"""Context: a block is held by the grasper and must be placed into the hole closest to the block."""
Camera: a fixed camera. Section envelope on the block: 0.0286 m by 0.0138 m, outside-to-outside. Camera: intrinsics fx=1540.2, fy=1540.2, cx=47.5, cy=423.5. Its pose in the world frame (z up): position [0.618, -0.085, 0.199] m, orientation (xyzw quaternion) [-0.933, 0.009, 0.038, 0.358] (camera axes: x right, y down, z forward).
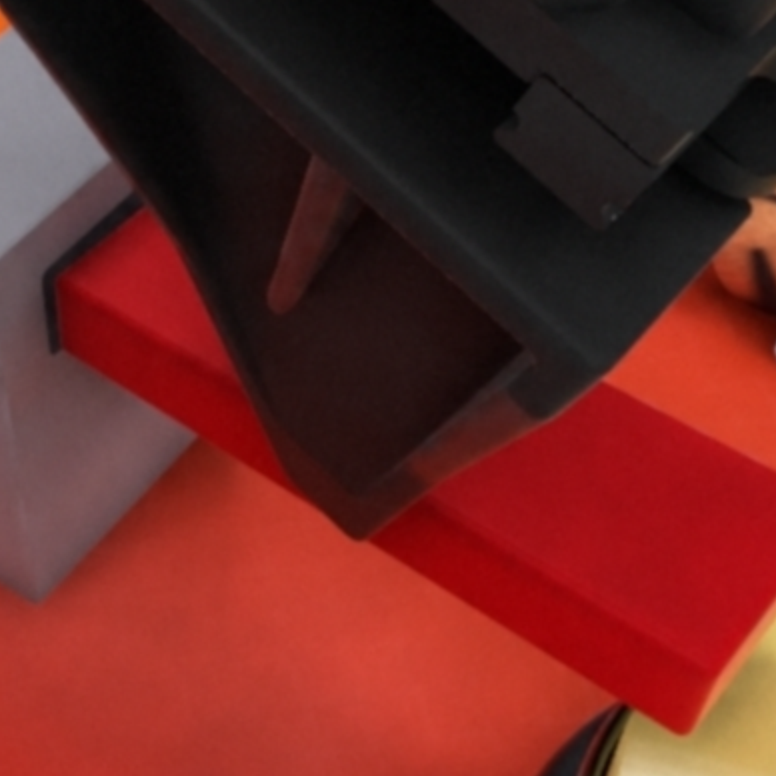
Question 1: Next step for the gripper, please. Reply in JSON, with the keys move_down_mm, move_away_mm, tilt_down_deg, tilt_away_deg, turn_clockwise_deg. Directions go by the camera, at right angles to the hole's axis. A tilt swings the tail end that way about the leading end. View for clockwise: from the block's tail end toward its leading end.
{"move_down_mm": 0.1, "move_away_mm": 0.3, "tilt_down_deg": -4, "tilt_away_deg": 2, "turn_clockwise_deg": 0}

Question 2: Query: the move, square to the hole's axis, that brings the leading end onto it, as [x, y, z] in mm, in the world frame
[0.1, 0.1, -0.3]

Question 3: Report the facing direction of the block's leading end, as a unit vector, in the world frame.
[-0.74, 0.68, 0.02]

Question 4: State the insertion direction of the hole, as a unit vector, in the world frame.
[-0.78, 0.62, 0.00]
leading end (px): (125, 256)
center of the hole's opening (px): (116, 252)
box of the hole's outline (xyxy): [40, 147, 182, 359]
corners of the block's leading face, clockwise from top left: (49, 276), (194, 162), (193, 238), (57, 351)
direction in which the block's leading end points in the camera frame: [-0.73, -0.48, 0.49]
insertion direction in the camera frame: [-0.77, -0.43, 0.47]
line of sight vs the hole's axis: 62°
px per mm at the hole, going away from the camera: 3.5
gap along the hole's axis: 1.8 mm
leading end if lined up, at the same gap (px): (126, 257)
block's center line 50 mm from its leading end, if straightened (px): (460, 414)
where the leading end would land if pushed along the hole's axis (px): (115, 251)
